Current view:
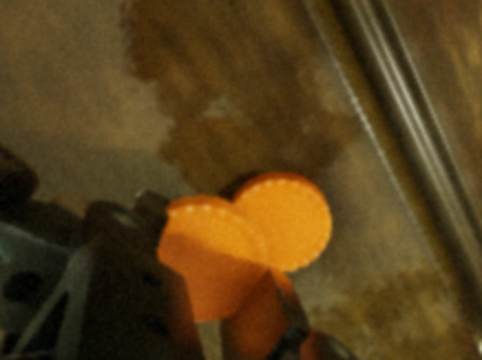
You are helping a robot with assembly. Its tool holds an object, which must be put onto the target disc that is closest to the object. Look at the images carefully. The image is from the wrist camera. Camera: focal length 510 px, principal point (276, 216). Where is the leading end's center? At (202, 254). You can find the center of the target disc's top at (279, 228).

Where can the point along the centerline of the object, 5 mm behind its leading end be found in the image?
(201, 262)
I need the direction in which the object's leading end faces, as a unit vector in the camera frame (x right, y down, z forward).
[-0.06, -0.37, 0.93]
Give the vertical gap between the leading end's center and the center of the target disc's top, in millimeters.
25.0 mm
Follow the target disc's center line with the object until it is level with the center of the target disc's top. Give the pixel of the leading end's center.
(211, 211)
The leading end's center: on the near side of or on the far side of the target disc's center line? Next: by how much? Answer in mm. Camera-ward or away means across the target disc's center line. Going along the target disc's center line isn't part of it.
Near side, 4.1 mm
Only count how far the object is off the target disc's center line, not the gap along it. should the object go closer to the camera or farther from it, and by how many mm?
farther from the camera, 4.1 mm
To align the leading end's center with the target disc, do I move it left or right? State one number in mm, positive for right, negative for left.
20.6
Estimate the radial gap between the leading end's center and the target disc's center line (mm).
21.0 mm
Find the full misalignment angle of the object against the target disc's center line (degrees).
5°
